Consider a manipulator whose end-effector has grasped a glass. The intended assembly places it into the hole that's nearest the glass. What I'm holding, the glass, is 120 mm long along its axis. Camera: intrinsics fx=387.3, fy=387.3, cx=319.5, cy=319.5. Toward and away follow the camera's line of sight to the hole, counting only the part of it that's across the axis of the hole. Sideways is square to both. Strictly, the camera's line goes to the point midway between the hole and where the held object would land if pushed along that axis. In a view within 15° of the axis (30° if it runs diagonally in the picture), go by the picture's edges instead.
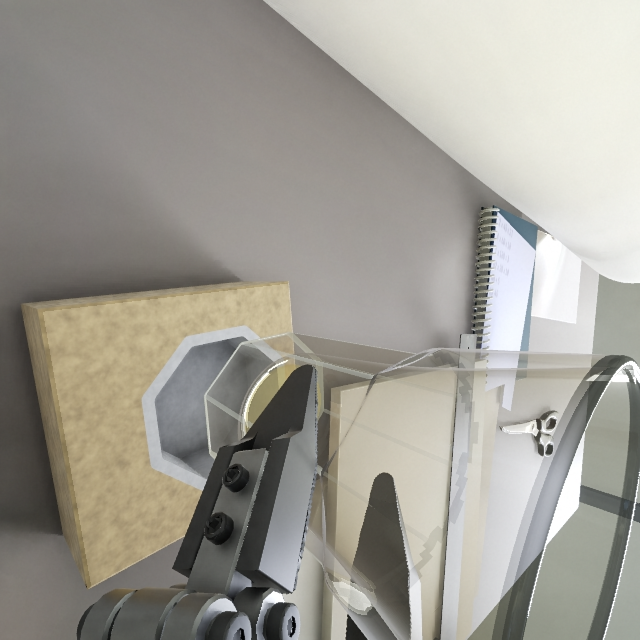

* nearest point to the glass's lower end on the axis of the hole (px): x=254, y=419

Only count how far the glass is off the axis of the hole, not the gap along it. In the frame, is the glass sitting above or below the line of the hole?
Above

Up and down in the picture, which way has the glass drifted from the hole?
Up
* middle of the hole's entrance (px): x=225, y=406
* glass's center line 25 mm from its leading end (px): x=305, y=420
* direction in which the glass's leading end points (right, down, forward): [-0.67, -0.13, 0.74]
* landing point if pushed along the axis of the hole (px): x=238, y=390
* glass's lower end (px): x=268, y=402

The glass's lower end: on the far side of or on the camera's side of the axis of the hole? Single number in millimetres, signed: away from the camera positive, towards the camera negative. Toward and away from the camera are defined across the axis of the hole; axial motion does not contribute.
+3.2
